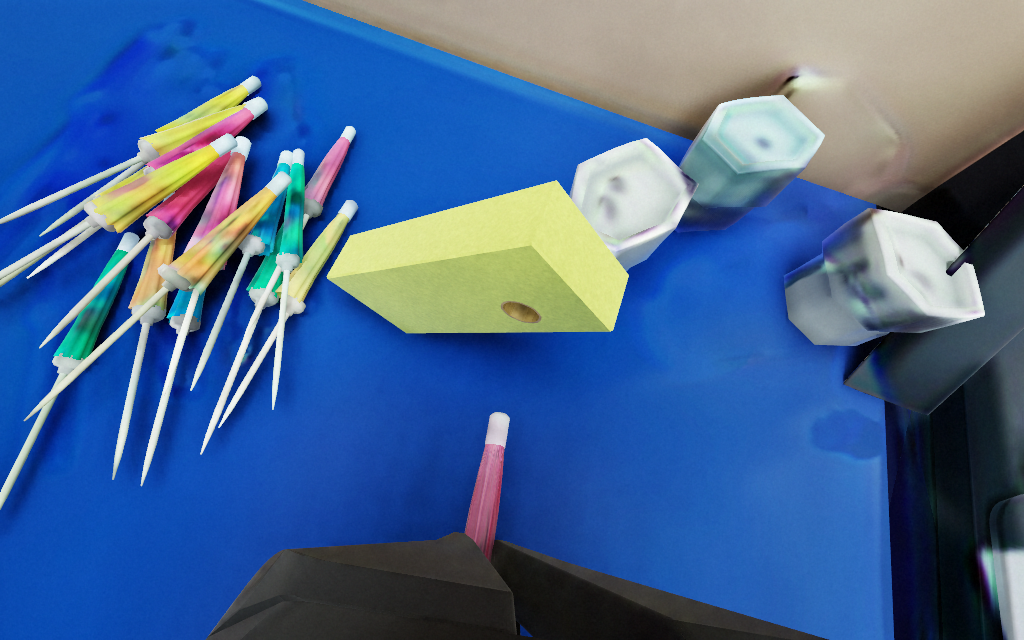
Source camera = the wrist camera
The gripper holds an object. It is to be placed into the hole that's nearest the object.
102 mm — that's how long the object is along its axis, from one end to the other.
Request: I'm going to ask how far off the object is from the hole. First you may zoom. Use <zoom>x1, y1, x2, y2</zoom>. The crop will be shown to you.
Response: <zoom>400, 260, 720, 580</zoom>
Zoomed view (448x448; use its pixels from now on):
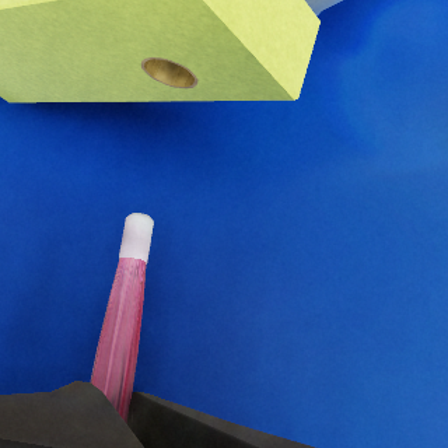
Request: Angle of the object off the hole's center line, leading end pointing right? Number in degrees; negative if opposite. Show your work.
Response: Leading end at [140, 215]
20 mm back along its center line: [120, 331]
If it were straight, that would be at [100, 326]
The difference has a component of 20.6 px right
At about 6.04 px/mm, that's 20.6 / 6.04 = 3.4 mm
Its tail end leans asin(3.4 / 20) = 10° that way, so its leading end points left
Final answer: -10
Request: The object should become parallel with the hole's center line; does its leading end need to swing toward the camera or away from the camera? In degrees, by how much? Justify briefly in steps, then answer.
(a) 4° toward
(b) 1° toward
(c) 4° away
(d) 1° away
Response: If it were straight, the object would be seen about 77° from end-on
It's seen about 73° from end-on
Its tail end leans 77 - 73 = 4° toward the camera, so its leading end points away from the camera
Final answer: a
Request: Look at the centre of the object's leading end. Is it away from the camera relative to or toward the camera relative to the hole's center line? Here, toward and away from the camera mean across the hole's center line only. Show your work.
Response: Leading end at [140, 215], hole at [169, 73]
Gap along the axis ≈ 29.1 mm
Pushed straight in, it lands at [191, 75]
Its miss has a component of 5.6 px toward the camera
Scale that way ≈ 2.12 px/mm
Offset = 5.6 / 2.12 = 2.6 mm
Final answer: Toward
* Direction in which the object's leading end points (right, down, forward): [0.16, -0.87, 0.46]
